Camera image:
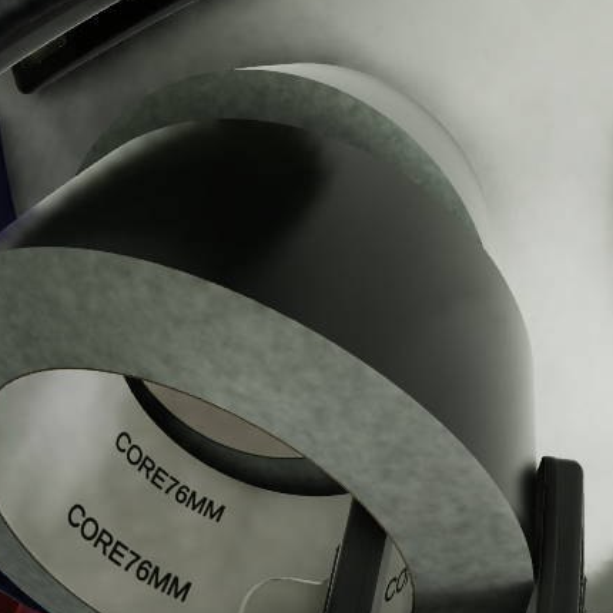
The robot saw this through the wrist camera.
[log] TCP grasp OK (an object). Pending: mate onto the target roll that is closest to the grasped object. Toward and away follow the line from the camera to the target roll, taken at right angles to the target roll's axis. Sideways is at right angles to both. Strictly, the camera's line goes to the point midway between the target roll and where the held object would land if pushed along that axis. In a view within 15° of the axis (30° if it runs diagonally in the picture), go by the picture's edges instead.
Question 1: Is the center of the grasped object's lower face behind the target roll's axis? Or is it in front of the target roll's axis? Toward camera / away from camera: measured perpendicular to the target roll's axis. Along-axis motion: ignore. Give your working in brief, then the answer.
Leading end at (267, 373), target roll at (253, 314)
Gap along the axis ≈ 10.8 mm
Pushed straight on, it lands at (281, 352)
Its miss has a component of 12.9 px away from the viewer
Scale that way ≈ 3.74 px/mm
Offset = 12.9 / 3.74 = 3.4 mm
Answer: behind
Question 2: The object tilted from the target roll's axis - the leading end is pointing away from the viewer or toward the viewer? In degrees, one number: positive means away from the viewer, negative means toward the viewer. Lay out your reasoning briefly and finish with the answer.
If it were straight, the object would be seen about 33° from end-on
It's seen about 43° from end-on
Its tail end leans 43 - 33 = 10° away from the viewer, so its leading end points toward the viewer
Answer: -10
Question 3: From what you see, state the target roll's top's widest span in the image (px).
468 px
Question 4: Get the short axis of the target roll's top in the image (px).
405 px
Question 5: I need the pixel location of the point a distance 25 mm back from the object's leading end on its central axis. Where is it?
(227, 452)
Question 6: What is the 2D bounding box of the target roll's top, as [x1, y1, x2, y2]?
[55, 69, 495, 507]
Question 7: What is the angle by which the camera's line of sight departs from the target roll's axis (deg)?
30°
